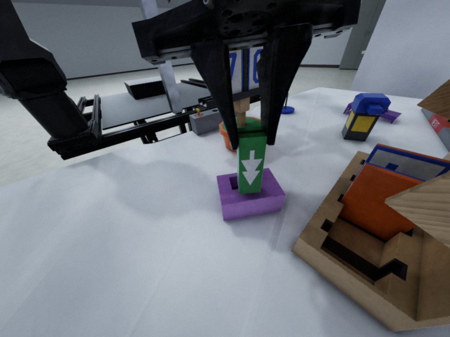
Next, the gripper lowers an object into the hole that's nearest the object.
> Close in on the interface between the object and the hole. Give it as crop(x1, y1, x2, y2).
crop(180, 60, 330, 210)
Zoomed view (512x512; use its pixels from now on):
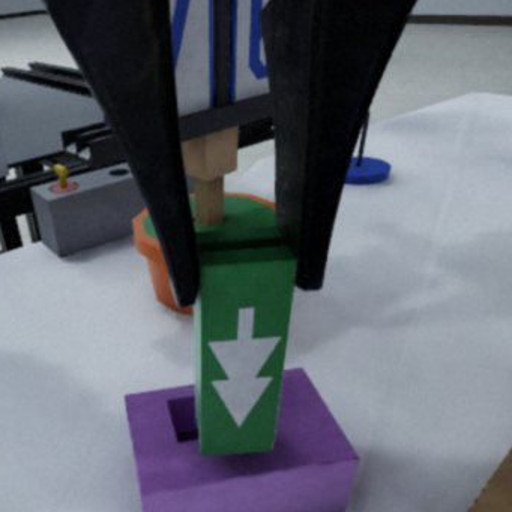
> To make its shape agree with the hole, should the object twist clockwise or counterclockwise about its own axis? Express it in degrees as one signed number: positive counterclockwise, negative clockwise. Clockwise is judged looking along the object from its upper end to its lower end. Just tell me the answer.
+6.3
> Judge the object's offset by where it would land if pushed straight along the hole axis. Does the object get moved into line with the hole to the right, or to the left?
left
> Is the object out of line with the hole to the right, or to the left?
right
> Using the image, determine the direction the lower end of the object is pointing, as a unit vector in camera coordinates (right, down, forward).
[0.06, 0.77, 0.63]
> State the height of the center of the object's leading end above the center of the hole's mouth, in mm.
6.5 mm
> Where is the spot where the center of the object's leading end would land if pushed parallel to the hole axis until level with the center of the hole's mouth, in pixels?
(231, 445)
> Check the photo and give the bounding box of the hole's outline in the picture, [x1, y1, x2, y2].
[166, 389, 249, 442]
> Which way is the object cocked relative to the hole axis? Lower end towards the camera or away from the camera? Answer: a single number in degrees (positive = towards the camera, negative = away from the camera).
-0.2
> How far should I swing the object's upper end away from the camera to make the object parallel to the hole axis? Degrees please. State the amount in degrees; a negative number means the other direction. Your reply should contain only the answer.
+0.2
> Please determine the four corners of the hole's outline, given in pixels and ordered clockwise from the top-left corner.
(166, 400), (231, 389), (249, 431), (177, 442)
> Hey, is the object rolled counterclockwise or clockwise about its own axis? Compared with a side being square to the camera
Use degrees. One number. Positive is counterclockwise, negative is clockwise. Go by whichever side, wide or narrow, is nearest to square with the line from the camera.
+11.5
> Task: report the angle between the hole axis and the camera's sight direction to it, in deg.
45.8°
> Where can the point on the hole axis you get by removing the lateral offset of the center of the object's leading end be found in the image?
(206, 402)
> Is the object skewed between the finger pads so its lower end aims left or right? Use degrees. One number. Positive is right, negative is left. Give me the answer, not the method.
-3.4
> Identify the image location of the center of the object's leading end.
(232, 432)
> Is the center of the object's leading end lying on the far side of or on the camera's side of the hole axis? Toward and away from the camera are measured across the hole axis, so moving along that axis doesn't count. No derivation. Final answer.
Camera's side
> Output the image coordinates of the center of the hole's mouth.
(206, 415)
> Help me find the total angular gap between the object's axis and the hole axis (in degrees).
0.7°
